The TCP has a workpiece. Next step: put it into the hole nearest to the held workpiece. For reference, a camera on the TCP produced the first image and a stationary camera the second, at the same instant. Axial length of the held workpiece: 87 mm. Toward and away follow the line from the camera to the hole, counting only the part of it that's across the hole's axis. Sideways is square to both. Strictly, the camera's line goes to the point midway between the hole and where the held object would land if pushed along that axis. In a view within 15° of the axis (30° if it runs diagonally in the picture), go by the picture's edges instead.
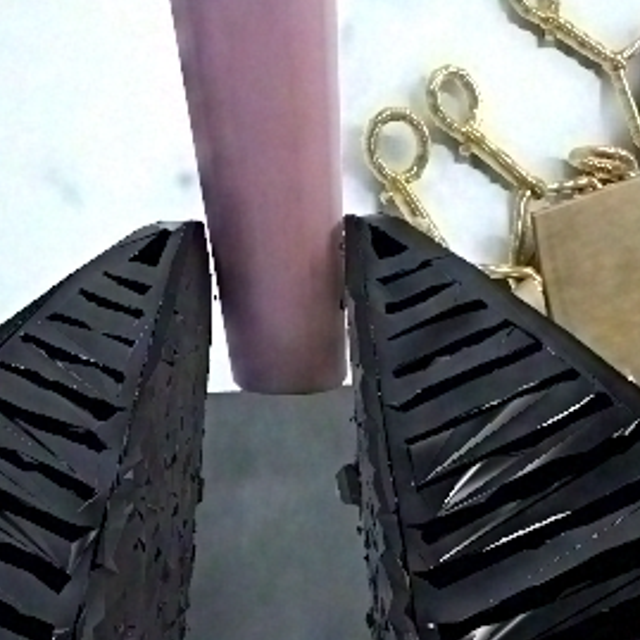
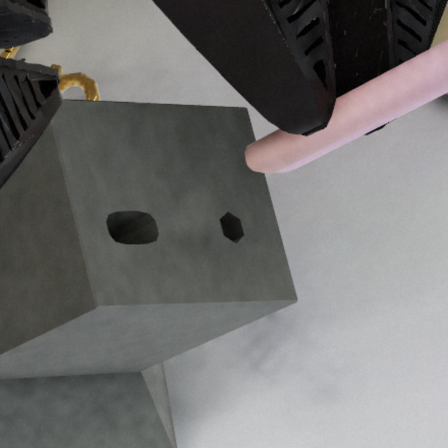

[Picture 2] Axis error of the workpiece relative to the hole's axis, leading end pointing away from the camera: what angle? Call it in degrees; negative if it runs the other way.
5

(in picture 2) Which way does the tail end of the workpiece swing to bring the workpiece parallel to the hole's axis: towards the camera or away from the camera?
away

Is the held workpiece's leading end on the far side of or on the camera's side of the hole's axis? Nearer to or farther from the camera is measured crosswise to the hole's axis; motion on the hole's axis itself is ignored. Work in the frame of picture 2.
far side

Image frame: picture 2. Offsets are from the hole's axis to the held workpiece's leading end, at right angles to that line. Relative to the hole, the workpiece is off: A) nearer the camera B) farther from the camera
B
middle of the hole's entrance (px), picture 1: (385, 481)
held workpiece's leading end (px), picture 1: (290, 380)
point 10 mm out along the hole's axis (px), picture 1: (378, 441)
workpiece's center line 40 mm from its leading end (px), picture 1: (261, 78)
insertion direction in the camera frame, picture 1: [0.17, 0.66, 0.73]
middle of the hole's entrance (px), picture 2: (132, 227)
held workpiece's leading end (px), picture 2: (264, 160)
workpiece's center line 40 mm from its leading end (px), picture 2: (422, 79)
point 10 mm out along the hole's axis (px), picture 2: (169, 208)
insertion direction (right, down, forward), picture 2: [-0.59, 0.32, 0.74]
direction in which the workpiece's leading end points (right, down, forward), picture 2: [-0.52, 0.29, 0.80]
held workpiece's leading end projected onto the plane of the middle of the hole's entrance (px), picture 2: (160, 214)
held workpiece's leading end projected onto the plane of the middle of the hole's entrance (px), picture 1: (323, 503)

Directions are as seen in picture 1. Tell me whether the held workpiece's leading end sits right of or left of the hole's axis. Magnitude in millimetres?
left, 8.2 mm
